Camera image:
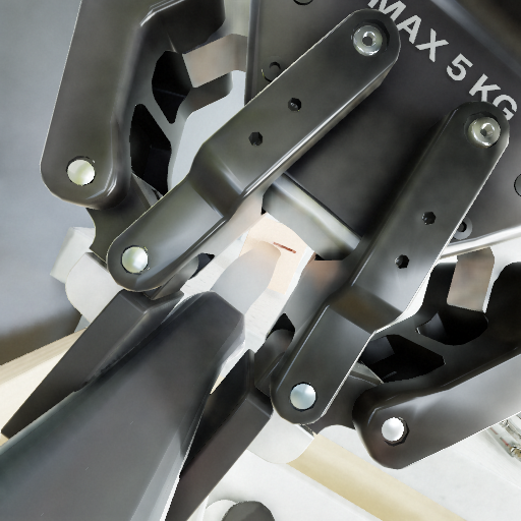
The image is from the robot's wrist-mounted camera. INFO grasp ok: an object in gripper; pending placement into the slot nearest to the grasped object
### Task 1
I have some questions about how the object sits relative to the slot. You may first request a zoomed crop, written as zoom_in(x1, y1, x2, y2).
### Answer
zoom_in(230, 200, 340, 310)
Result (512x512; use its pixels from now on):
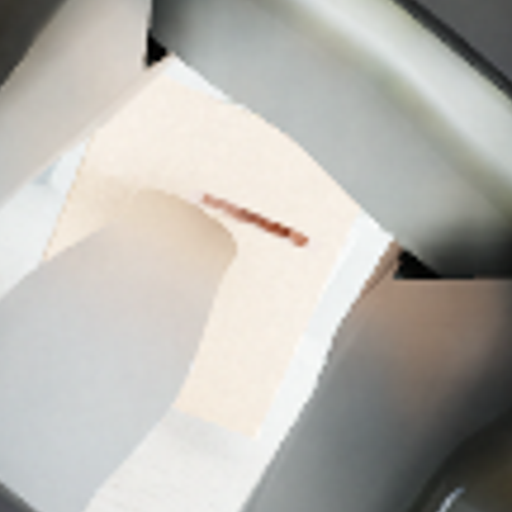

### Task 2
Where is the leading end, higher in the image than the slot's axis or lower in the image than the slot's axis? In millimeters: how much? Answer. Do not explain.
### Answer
Higher, 3 mm

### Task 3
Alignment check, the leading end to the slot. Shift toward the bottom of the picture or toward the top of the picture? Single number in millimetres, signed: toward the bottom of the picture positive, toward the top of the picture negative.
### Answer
3

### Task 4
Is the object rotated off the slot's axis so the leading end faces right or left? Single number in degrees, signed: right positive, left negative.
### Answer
14

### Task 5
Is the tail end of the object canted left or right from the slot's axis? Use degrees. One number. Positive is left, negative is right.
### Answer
14

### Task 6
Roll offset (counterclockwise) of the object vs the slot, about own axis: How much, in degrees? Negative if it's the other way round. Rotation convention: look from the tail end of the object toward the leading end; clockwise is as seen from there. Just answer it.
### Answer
-8

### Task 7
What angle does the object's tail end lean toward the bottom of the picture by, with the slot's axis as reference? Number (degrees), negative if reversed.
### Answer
6

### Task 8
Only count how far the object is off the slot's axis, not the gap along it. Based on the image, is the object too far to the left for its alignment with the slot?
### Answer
Yes

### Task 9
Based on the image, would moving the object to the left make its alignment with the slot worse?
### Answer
Yes

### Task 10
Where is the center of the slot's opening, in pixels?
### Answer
(255, 220)

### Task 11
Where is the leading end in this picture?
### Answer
(197, 208)

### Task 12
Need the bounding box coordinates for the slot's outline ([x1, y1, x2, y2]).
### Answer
[199, 192, 311, 248]

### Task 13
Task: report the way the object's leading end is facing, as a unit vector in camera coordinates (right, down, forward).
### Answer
[0.19, -0.26, 0.95]

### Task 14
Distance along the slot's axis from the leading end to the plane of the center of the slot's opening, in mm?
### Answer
Unclear when looking along the axis: probably 0 to 21 mm. A side view would settle it.

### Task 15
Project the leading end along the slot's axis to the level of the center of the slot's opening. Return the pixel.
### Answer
(197, 208)
